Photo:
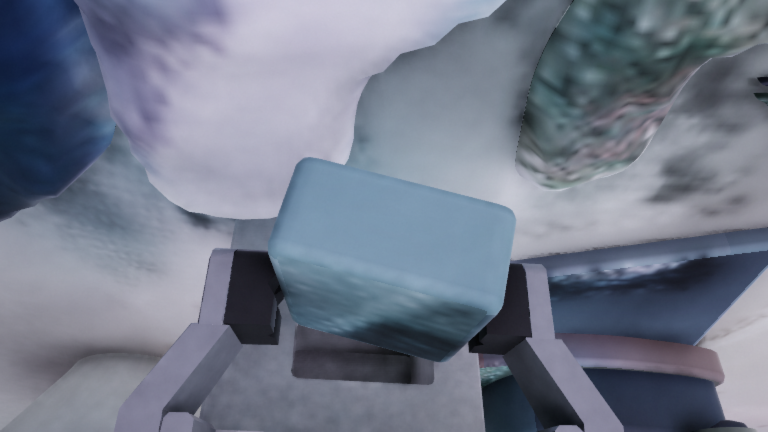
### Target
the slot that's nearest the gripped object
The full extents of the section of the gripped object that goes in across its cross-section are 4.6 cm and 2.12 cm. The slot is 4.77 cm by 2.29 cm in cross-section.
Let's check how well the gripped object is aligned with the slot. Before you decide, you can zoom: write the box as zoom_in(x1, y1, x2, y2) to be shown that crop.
zoom_in(170, 12, 590, 432)
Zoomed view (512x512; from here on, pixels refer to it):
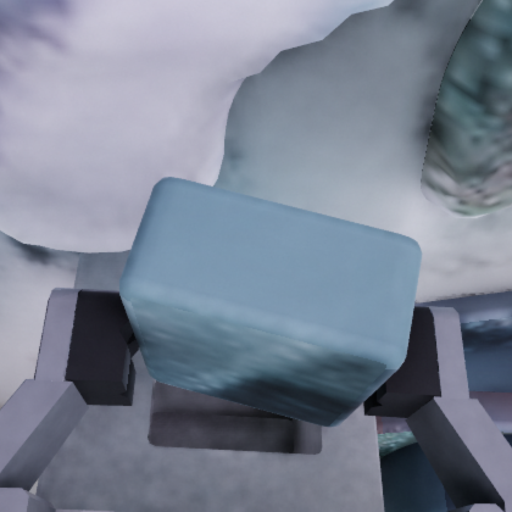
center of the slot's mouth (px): [237, 409]
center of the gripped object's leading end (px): [253, 363]
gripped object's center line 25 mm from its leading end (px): [258, 331]
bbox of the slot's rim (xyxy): [146, 365, 322, 455]
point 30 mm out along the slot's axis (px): [253, 366]
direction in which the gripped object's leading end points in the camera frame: [-0.06, 0.41, 0.91]
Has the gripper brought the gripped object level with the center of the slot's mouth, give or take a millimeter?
no
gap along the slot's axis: 32.4 mm
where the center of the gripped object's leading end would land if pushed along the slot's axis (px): [235, 410]
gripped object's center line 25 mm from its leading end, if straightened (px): [270, 314]
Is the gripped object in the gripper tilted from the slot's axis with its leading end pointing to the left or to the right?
right
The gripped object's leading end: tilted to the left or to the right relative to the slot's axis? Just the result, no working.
right
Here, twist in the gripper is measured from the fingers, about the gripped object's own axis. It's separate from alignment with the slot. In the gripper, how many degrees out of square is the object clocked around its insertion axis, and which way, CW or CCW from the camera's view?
13° CW
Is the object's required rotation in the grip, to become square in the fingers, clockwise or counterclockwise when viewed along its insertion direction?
Counterclockwise
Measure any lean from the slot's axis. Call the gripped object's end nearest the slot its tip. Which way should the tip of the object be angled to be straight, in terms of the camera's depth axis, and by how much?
Toward the camera, 11°
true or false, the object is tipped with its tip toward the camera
false
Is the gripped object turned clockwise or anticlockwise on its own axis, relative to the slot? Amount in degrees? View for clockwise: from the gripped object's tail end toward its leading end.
13° clockwise
